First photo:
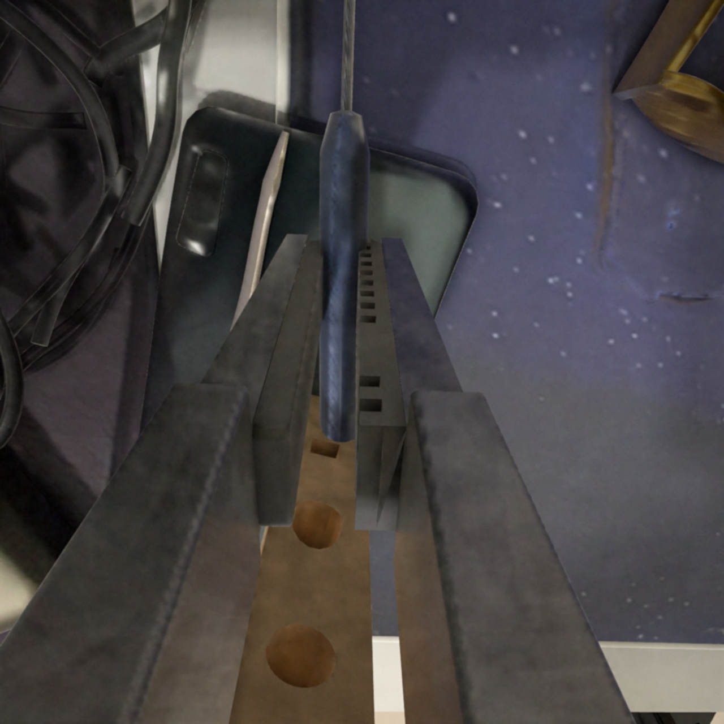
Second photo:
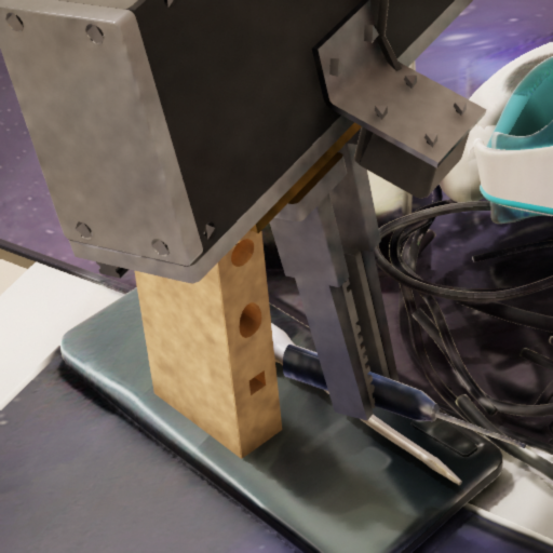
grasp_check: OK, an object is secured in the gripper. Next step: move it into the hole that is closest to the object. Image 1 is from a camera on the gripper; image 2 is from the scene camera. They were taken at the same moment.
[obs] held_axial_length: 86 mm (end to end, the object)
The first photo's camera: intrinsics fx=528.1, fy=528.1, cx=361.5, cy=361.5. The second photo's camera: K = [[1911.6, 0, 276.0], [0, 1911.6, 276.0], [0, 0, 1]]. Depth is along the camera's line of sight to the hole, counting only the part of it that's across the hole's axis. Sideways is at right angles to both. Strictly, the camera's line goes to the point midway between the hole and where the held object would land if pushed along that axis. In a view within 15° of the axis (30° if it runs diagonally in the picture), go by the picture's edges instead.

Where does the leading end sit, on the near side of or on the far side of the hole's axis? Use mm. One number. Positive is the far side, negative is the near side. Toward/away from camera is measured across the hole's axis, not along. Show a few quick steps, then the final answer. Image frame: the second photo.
The second photo: leading end at (287, 359), hole at (250, 319)
The first photo: leading end at (341, 428), hole at (316, 523)
Let g be the gap along the axis, d the offset away from the second photo's camera, and s the offset downward in the second photo
s ≈ 4.0 mm
In the second photo it looks 17.2 mm out along the axis: 0.81 g + 0.59 d = 17.2
In the first photo it looks -0.8 mm across the axis (right is positive): -0.66 d + 0.75 s = -0.8
Solving: g = 17.0 mm, d = 5.8 mm
=> 5.8

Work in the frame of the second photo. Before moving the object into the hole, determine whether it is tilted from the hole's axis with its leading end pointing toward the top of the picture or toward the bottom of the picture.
down

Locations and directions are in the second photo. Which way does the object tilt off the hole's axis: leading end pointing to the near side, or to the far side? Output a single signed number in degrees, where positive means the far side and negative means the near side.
-7

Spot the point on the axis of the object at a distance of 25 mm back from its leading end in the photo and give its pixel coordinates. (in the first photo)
(343, 301)

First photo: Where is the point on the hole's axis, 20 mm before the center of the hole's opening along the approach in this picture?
(344, 432)

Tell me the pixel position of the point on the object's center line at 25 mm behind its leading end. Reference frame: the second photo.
(353, 382)

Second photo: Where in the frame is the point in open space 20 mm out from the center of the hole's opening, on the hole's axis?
(292, 347)

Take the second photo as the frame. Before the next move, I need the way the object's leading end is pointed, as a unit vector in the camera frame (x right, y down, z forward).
[-0.84, -0.27, 0.47]

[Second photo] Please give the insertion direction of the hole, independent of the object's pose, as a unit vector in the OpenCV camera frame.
[-0.68, -0.43, 0.59]

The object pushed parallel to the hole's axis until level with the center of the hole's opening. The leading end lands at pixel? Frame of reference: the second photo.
(252, 335)

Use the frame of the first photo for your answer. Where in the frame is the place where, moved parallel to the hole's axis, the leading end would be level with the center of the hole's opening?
(319, 501)

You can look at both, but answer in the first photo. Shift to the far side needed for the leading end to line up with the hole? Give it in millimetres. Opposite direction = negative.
-7.0

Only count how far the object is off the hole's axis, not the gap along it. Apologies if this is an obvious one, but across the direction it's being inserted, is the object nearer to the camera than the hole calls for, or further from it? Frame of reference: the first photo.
further
